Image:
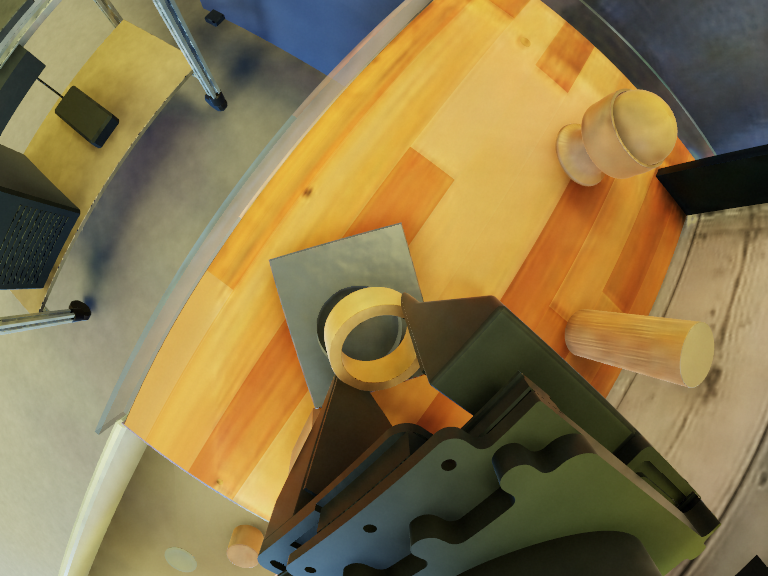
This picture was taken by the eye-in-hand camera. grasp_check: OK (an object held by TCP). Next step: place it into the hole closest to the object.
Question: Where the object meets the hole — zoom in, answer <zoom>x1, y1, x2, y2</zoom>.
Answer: <zoom>260, 240, 450, 430</zoom>
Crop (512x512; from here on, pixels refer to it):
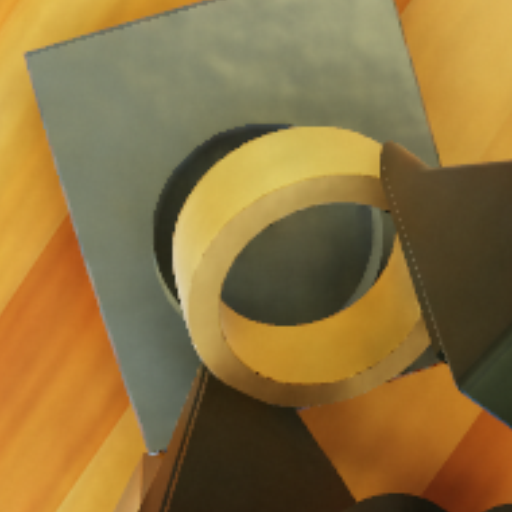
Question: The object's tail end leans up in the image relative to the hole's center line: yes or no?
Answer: No
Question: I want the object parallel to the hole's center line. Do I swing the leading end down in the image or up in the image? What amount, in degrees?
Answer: 23° down
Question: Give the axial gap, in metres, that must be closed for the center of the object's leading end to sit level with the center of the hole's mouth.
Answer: Hard to tell from nearly end-on: roughly 0.019 to 0.037 m. A side view would help.
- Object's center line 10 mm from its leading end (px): (317, 279)
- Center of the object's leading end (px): (300, 244)
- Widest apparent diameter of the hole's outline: 232 px
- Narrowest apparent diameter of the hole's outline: 228 px
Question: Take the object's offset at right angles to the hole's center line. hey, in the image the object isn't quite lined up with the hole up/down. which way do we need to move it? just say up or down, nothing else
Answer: down
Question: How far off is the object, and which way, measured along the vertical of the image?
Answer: 2 mm toward the top
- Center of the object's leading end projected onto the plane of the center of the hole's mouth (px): (285, 227)
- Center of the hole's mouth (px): (268, 239)
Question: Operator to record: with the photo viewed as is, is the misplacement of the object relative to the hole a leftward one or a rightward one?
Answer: Rightward
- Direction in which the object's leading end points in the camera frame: [-0.27, -0.41, 0.87]
